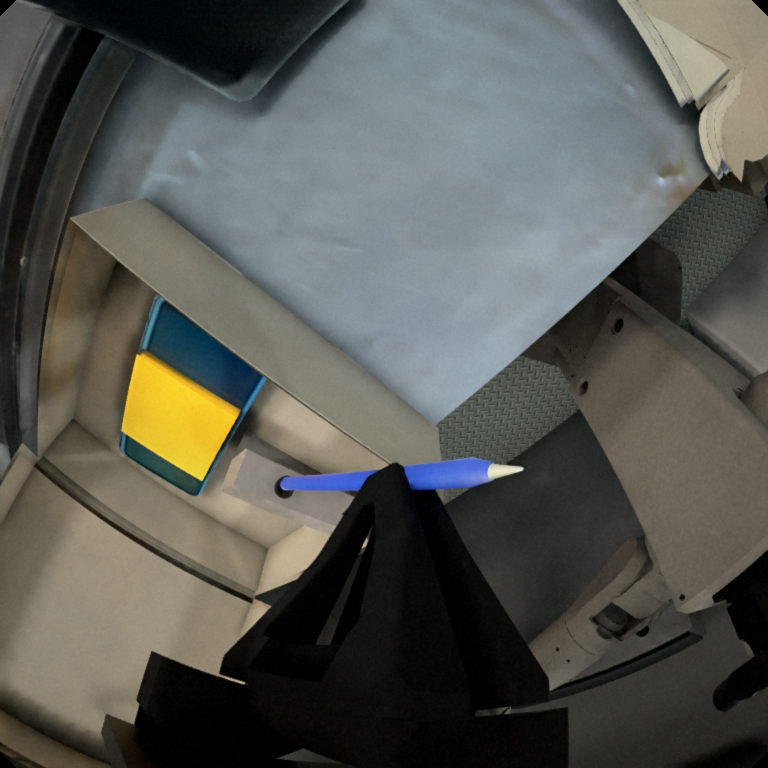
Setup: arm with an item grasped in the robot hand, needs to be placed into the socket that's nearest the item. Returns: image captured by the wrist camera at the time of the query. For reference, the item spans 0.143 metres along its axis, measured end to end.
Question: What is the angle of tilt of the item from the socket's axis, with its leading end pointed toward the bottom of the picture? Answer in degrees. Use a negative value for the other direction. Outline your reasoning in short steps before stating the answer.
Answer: Leading end at [284, 483]
50 mm back along its center line: [328, 482]
If it were straight, that would be at [326, 468]
The difference has a component of 13.5 px toward the bottom of the picture
At about 2.33 px/mm, that's 13.5 / 2.33 = 5.8 mm
Its tail end leans asin(5.8 / 50) = 7° that way, so its leading end points toward the top of the picture
Answer: -7

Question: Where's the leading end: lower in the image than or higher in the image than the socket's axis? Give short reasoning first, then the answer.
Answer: Leading end at [284, 483], socket at [284, 486]
Gap along the axis ≈ 10.3 mm
Pushed straight in, it lands at [278, 485]
Its miss has a component of 3.0 px toward the top of the picture
Scale that way ≈ 1.75 px/mm
Offset = 3.0 / 1.75 = 1.7 mm
Answer: higher

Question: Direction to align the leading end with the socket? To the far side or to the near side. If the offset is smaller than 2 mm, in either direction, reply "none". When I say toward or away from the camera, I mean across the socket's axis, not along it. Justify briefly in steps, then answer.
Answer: Leading end at [284, 483], socket at [284, 486]
Gap along the axis ≈ 10.3 mm
Pushed straight in, it lands at [278, 485]
Its miss has a component of 6.1 px to the near side
Scale that way ≈ 1.6 px/mm
Offset = 6.1 / 1.6 = 3.8 mm
Answer: far side

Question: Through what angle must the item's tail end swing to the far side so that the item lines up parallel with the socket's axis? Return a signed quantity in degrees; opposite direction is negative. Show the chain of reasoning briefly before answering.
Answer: Leading end at [284, 483]
50 mm back along its center line: [328, 482]
If it were straight, that would be at [326, 468]
The difference has a component of 2.1 px to the near side
At about 2.03 px/mm, that's 2.1 / 2.03 = 1.0 mm
Its tail end leans asin(1.0 / 50) = 1° that way, so its leading end points to the far side
Answer: 1
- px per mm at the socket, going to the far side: 1.6
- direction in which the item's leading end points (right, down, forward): [-0.61, 0.24, 0.76]
